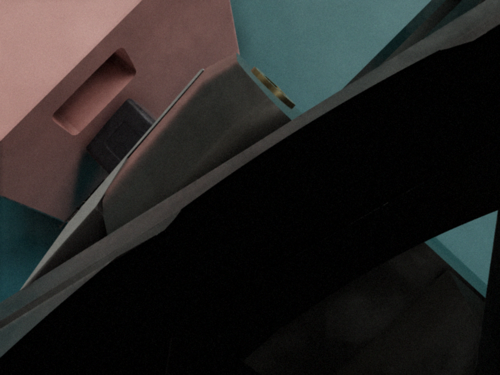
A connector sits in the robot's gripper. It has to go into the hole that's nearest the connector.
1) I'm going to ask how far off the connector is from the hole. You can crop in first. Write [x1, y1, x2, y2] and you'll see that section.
[0, 0, 230, 230]
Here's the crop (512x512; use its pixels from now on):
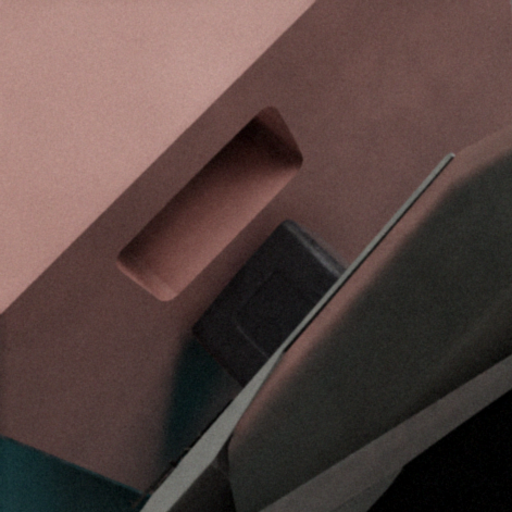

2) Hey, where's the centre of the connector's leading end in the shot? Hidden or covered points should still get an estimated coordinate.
(253, 279)

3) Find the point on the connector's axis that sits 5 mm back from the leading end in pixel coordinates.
(282, 308)

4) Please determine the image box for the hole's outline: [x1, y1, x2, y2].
[109, 99, 309, 307]

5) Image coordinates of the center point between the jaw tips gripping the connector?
(477, 481)

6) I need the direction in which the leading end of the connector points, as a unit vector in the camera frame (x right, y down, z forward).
[-0.70, -0.68, 0.21]

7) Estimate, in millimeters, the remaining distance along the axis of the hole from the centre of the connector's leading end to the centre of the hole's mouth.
1.4 mm

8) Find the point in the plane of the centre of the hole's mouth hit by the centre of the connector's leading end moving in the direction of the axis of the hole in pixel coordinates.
(245, 271)

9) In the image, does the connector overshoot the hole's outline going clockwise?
No.

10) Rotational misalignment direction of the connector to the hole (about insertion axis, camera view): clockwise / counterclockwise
counterclockwise

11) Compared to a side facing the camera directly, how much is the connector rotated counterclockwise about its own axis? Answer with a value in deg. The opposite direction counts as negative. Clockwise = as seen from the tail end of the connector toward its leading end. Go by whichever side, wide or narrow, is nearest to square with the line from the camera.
13

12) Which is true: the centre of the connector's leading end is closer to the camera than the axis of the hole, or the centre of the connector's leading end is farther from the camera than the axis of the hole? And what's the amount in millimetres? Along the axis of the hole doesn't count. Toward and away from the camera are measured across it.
13.9 mm farther

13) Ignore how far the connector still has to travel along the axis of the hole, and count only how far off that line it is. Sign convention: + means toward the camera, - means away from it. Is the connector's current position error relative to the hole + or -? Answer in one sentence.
The error is -.

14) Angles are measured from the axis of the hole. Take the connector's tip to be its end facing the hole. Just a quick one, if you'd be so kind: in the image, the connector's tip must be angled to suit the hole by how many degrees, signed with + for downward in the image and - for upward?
+3°

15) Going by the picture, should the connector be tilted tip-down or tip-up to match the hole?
tip-down

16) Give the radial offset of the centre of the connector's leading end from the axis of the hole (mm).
14.3
